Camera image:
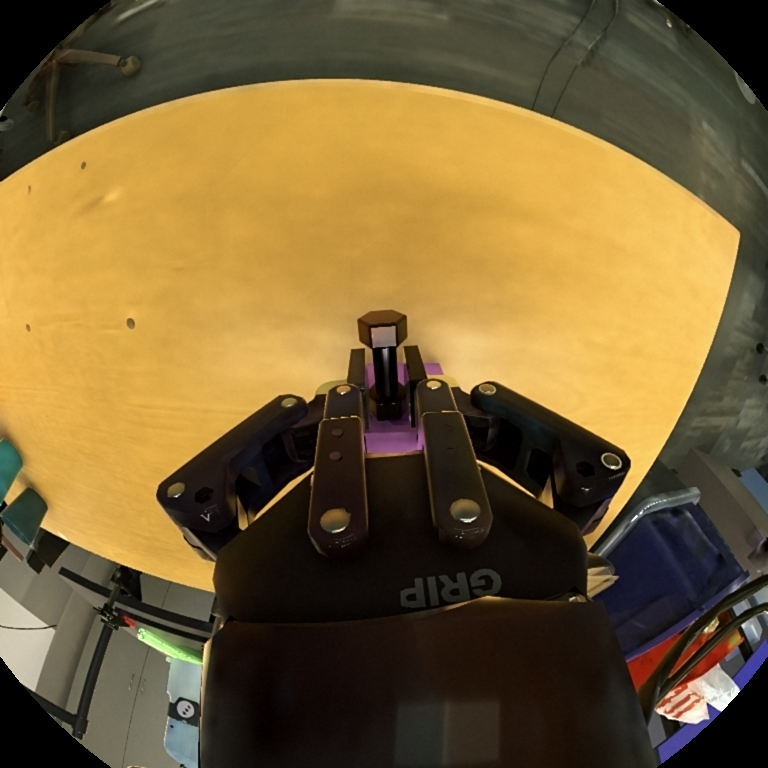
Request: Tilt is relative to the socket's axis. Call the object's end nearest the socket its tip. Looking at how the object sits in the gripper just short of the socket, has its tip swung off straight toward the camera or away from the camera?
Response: Its tip has swung 1.9° away from the camera.

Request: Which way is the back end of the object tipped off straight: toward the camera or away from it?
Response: The back end is tipped toward the camera.

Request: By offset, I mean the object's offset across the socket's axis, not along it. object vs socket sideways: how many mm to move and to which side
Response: 8 mm, right

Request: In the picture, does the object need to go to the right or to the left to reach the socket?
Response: It needs to go to the right.

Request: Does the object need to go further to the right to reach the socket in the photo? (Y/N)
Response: Y

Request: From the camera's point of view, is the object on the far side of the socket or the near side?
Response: The near side

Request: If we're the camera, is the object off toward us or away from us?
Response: toward us

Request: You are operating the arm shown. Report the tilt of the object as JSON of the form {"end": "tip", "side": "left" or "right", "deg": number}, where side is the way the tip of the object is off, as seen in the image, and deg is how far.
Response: {"end": "tip", "side": "right", "deg": 4.2}

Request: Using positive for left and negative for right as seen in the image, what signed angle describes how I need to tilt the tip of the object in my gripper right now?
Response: 4.2°

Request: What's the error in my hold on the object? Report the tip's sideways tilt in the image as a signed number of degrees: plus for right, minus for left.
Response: 4.2°
